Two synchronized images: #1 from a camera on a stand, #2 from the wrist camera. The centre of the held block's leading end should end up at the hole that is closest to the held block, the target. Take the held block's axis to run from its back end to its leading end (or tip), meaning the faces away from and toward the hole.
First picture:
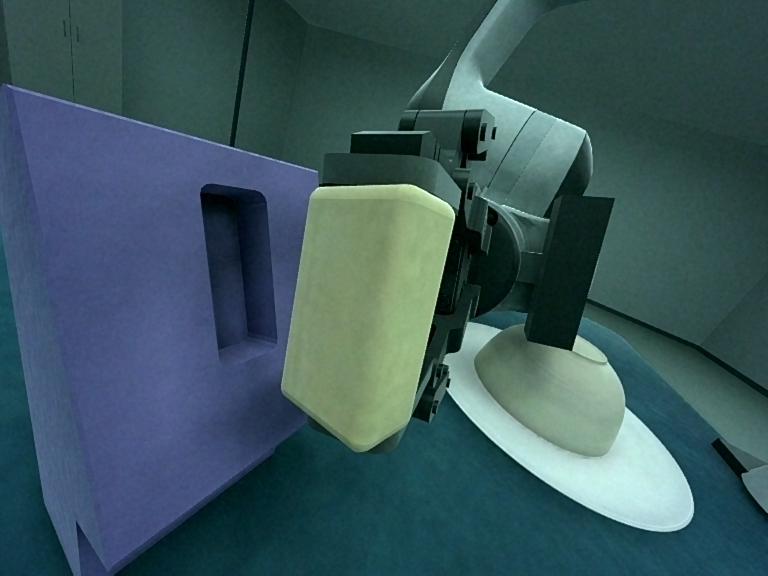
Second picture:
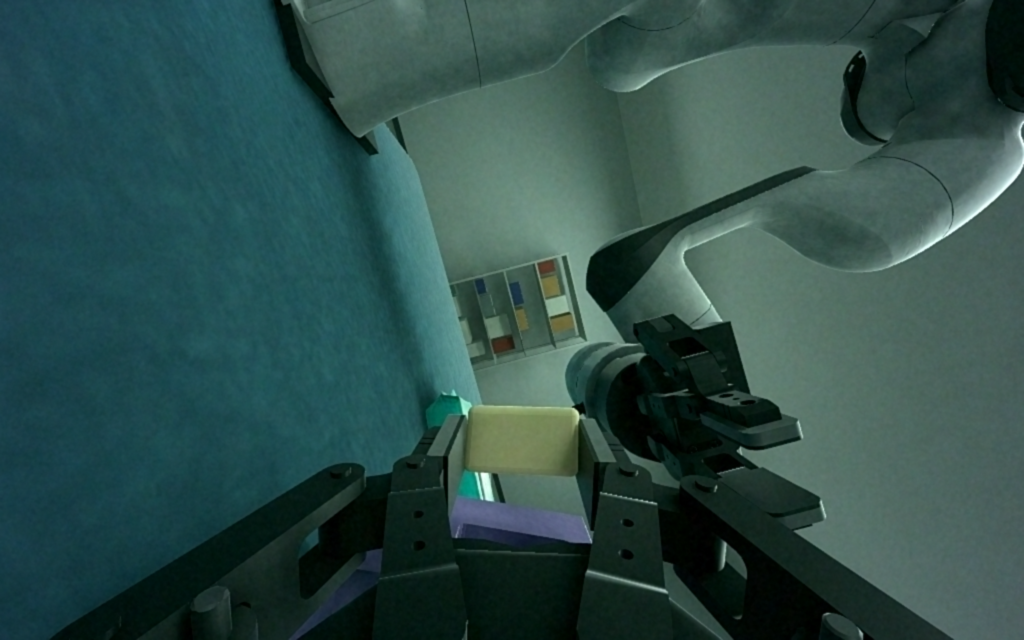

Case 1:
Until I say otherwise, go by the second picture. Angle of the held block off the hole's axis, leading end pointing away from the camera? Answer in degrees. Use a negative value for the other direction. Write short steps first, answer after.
If it were straight, the held block would be seen about 71° from end-on
It's seen about 80° from end-on
Its back end leans 80 - 71 = 9° away from the camera, so its leading end points toward the camera
Answer: -9

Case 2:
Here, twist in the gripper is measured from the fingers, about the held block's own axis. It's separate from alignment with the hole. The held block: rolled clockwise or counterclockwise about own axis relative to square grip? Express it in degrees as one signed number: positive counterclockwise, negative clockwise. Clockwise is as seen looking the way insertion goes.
-6

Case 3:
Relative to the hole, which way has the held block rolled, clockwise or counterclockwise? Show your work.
Across its leading end, its midline runs from [467, 469] to [576, 474]
Matched to the hole, that would run from [466, 471] to [575, 473]
So it's rolled about 8° clockwise
Answer: clockwise

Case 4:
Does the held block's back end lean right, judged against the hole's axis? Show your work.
Leading end at [521, 472]
20 mm back along its center line: [521, 418]
If it were straight, that would be at [529, 420]
The difference has a component of 7.9 px left
At about 2.57 px/mm, that's 7.9 / 2.57 = 3.1 mm
Its back end leans asin(3.1 / 20) = 9° that way, so its leading end points right
Answer: no

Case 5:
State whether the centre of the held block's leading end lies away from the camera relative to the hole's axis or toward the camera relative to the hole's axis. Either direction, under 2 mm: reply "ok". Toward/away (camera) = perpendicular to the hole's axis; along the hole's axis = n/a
ok

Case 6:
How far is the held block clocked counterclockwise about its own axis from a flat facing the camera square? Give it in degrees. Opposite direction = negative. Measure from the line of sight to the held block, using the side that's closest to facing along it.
-6
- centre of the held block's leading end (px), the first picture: [320, 294]
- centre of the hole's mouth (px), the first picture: [244, 277]
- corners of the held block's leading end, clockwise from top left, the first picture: [307, 184], [361, 204], [330, 376], [275, 393]
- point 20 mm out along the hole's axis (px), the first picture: [297, 282]
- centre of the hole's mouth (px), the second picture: [515, 543]
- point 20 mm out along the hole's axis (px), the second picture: [523, 490]
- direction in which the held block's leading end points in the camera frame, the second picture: [-0.02, 0.98, -0.21]
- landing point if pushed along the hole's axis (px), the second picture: [509, 542]
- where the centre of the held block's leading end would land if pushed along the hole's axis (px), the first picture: [245, 285]

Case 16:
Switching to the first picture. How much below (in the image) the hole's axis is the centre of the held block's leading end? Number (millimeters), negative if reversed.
2.1

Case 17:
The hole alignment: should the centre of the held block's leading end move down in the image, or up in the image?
up
